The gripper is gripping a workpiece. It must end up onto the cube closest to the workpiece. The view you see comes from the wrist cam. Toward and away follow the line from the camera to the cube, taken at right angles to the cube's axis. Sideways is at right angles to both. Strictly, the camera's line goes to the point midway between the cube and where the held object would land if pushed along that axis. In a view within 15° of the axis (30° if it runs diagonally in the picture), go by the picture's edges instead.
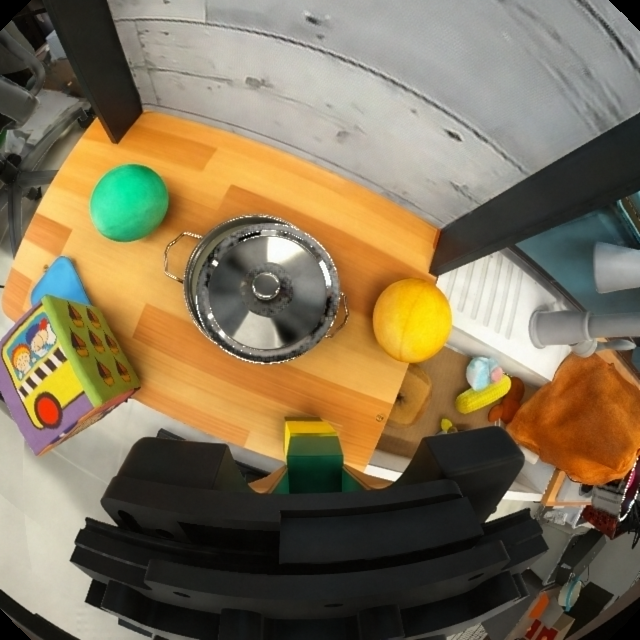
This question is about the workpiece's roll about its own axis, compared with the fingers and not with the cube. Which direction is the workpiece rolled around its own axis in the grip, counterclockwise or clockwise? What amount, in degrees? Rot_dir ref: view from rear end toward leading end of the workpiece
Clockwise, 1 degree

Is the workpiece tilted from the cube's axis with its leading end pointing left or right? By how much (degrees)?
Right, 9 degrees
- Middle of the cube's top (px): (312, 455)
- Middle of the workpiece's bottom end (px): (314, 457)
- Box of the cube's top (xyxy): [288, 432, 337, 476]
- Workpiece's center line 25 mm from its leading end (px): (315, 476)
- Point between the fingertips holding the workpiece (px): (312, 470)
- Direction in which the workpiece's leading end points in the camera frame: [-0.04, 0.02, 1.00]
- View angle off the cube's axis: 24 degrees
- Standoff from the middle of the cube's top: 4 mm
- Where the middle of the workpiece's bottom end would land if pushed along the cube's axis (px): (312, 454)
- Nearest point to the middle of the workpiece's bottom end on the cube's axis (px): (314, 457)
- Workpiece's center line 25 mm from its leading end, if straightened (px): (322, 474)
